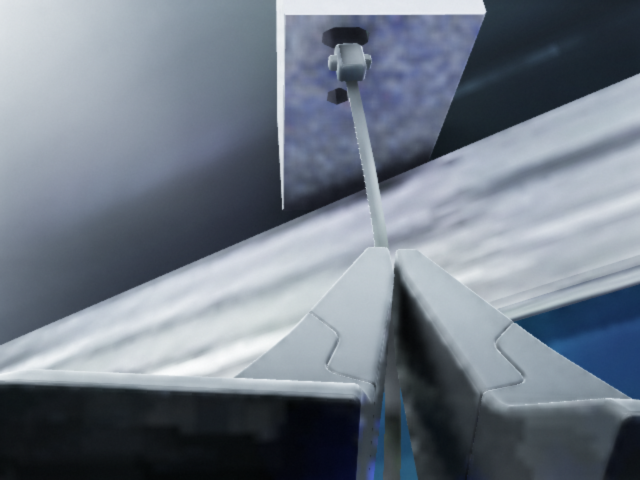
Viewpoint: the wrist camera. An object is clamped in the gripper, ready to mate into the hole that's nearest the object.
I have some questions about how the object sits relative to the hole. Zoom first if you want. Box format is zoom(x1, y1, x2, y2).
zoom(250, 0, 460, 210)
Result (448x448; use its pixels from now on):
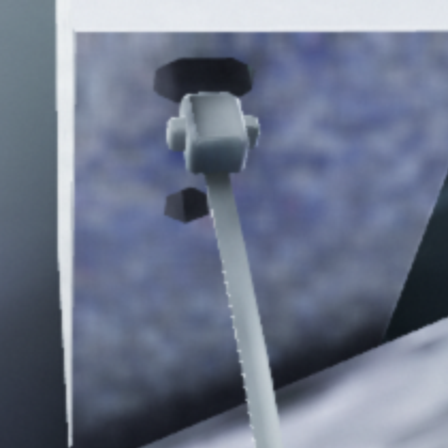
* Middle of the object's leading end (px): (207, 106)
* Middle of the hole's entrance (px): (203, 81)
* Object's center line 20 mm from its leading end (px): (224, 224)
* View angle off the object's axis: 40°
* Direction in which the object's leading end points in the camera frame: [-0.07, -0.85, 0.53]
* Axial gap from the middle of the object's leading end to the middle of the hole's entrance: 6 mm
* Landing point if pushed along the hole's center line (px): (202, 72)
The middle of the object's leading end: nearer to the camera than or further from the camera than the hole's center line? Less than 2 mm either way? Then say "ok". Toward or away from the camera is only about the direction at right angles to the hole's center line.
ok
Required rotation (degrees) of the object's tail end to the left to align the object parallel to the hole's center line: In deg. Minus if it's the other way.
0
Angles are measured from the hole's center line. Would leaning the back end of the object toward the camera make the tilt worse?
Yes
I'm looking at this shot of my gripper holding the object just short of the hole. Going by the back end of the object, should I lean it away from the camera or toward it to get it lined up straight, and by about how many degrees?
Away from the camera, 4°
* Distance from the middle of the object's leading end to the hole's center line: 2 mm
